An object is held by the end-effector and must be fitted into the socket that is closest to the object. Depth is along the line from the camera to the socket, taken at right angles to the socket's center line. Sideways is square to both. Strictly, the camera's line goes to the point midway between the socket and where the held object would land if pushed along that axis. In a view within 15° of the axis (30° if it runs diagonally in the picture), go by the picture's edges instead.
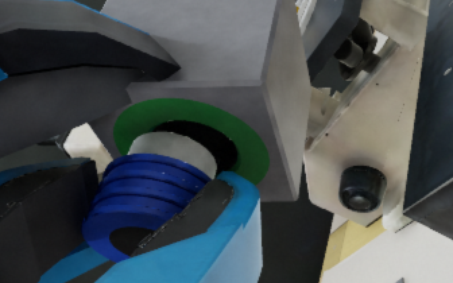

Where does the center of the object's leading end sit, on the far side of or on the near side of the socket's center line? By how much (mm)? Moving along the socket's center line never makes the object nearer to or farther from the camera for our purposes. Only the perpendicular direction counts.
5 mm to the far side

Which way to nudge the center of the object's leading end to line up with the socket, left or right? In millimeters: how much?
6 mm right

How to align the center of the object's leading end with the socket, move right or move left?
Right

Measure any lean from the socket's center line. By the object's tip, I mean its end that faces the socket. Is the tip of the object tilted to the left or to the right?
The tip is tilted to the right.

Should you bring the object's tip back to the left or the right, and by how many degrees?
The left, 2°

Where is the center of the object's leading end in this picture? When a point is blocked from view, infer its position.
(175, 158)

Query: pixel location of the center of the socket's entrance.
(193, 152)

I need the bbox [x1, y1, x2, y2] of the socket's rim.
[146, 121, 238, 178]

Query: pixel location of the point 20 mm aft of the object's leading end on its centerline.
(161, 200)

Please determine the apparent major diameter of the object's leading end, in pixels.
88

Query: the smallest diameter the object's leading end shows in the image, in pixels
49

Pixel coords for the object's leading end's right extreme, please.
(216, 170)

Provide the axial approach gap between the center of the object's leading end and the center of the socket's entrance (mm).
1

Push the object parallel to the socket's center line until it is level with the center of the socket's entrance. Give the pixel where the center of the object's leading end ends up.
(175, 155)

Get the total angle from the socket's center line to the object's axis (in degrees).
2
